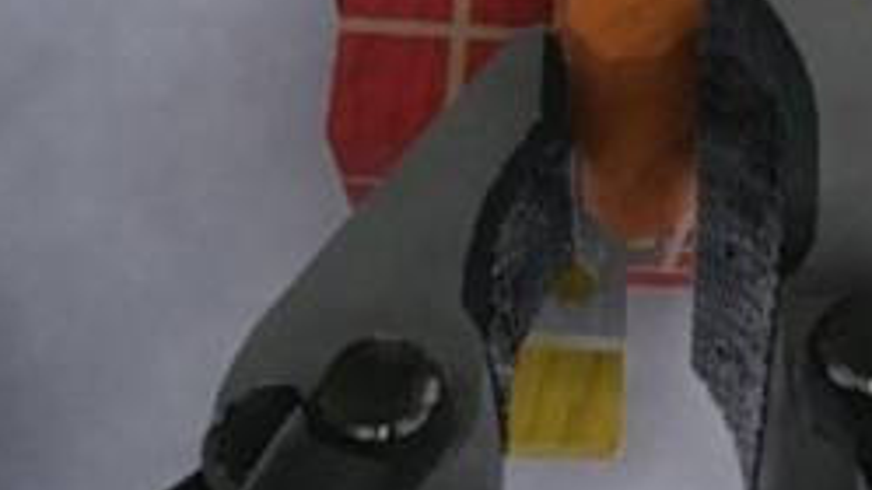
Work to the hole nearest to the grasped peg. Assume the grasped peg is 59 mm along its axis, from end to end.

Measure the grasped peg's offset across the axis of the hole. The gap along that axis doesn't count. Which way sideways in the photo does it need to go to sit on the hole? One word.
left
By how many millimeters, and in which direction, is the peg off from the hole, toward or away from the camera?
2 mm away from the camera
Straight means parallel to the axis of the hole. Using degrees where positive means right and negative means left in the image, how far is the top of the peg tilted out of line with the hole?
-6°
